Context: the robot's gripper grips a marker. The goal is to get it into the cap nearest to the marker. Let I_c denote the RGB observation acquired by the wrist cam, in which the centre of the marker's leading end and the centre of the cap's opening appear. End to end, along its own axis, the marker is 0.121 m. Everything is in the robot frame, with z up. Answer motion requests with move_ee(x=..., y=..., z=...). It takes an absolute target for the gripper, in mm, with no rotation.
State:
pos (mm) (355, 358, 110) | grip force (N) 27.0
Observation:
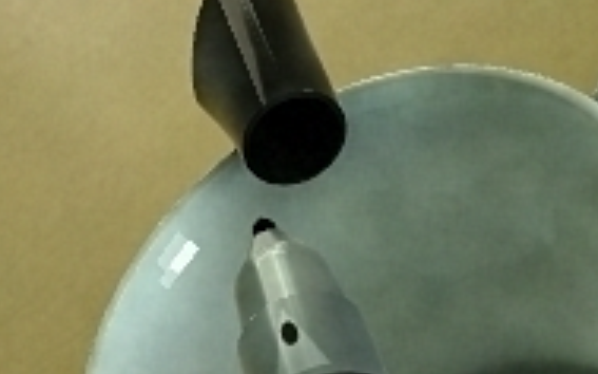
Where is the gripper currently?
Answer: (355, 358, 110)
